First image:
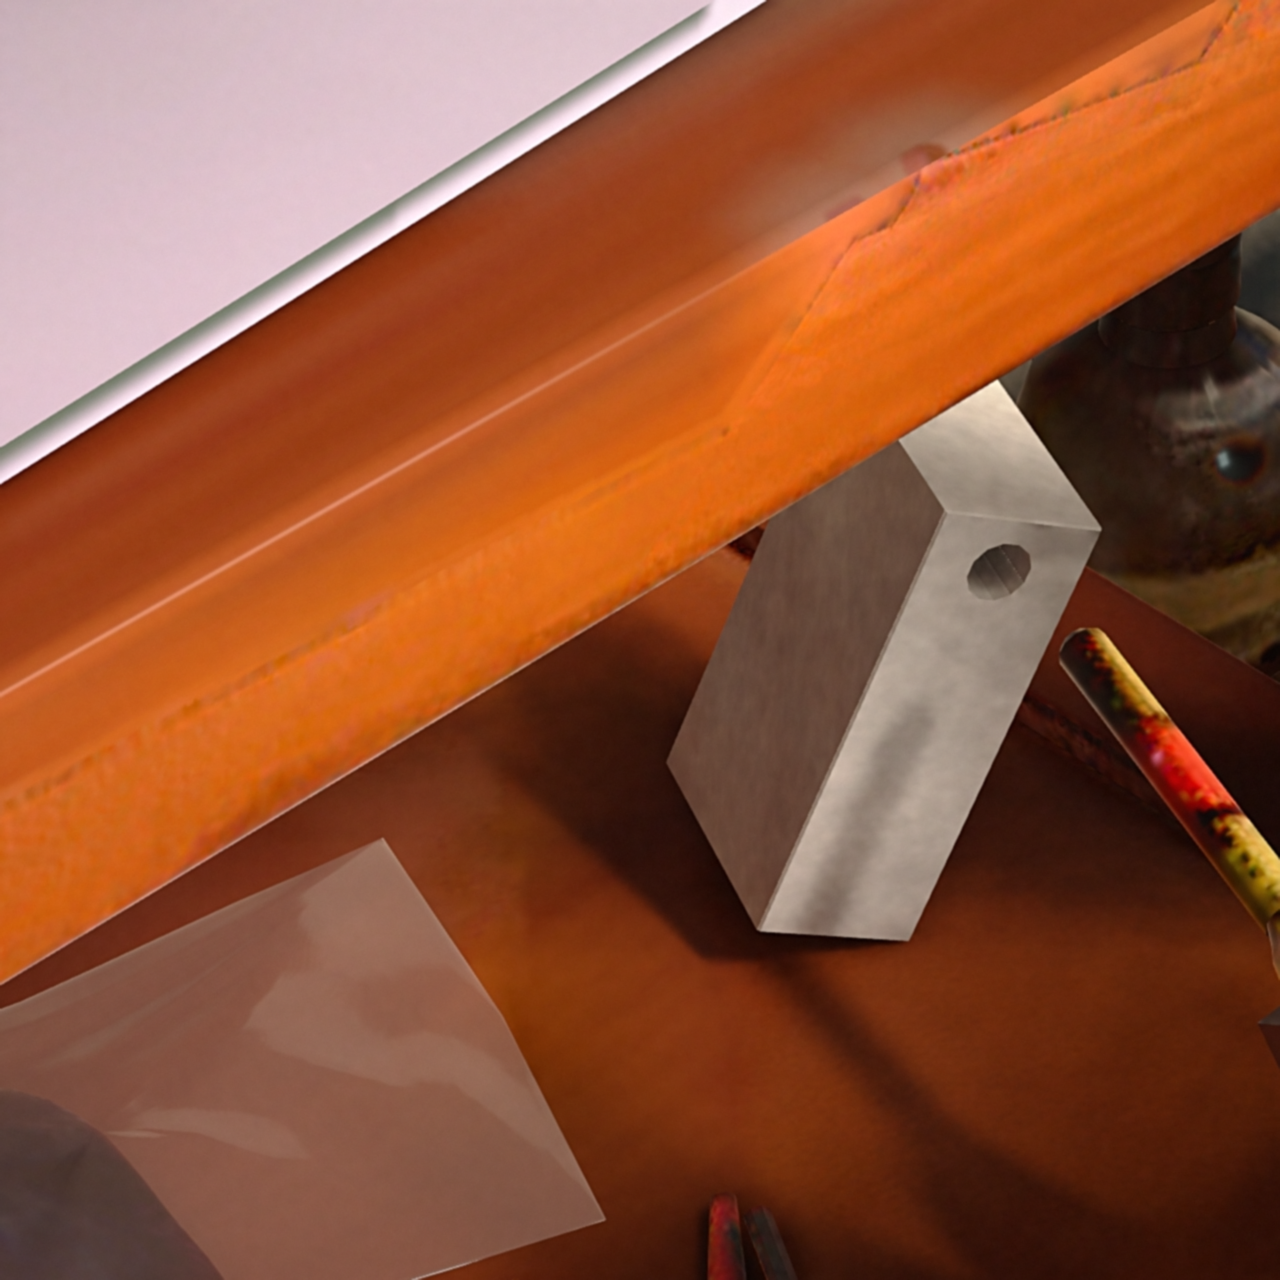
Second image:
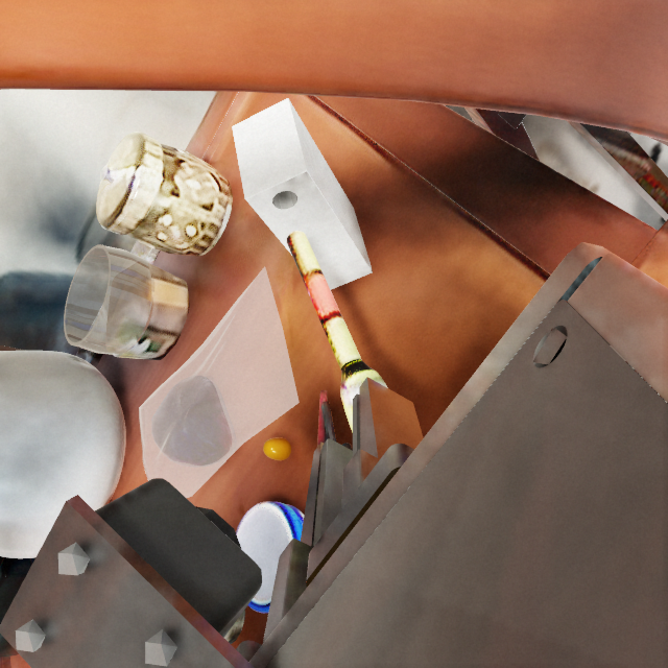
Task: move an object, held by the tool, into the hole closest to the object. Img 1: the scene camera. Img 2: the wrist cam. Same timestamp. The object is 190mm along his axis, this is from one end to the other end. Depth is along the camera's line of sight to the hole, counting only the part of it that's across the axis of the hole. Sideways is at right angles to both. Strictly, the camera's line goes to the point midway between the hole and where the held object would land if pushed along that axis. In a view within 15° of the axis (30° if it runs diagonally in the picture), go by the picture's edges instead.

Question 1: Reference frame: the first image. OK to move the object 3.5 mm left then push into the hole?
Not yet. Swing the object's rear end 3° left and 8° closer to the camera, pivoting on its leading end. Then make that move, and push it straight in.
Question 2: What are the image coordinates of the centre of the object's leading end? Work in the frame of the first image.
(1076, 641)
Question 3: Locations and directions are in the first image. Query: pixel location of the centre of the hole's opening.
(999, 572)
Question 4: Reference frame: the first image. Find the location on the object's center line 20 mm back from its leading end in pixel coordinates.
(1151, 739)
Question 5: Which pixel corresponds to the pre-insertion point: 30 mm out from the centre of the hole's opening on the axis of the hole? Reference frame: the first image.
(1086, 703)
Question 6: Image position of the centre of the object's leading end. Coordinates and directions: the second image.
(294, 235)
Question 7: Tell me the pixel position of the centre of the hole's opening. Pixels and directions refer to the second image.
(285, 200)
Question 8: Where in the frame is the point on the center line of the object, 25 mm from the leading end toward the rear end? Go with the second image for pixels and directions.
(318, 290)
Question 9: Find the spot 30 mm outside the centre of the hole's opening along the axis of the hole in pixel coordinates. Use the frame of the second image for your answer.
(299, 263)
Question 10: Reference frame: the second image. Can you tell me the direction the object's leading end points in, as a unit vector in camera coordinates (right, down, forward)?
[-0.35, -0.80, 0.48]
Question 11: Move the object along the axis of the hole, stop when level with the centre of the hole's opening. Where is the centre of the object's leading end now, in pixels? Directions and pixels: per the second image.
(285, 193)
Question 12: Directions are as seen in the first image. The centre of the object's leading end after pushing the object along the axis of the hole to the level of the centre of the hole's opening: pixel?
(1018, 554)
